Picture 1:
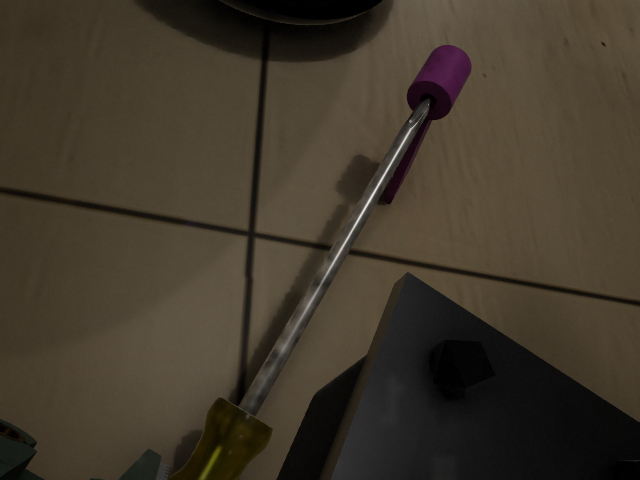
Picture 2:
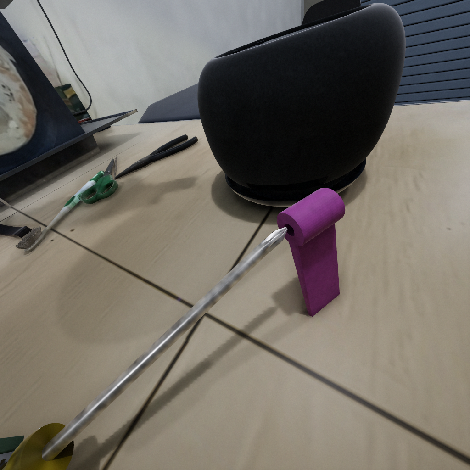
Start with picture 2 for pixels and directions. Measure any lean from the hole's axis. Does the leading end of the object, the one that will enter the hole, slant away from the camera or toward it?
toward
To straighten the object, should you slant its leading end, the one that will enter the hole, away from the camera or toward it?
away
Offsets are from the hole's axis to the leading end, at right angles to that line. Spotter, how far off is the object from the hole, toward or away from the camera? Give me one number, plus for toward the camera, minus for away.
+1.0 mm
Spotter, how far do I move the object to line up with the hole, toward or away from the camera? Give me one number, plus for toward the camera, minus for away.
-1.0 mm
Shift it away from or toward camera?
Away
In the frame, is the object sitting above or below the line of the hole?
Above
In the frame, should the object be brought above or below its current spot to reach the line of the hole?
Below
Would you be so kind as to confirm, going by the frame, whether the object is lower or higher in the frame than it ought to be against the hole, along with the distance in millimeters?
Higher, 1.3 mm
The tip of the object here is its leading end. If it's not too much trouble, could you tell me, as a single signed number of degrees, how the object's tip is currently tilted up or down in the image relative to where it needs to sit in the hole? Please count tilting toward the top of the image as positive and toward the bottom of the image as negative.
+10°
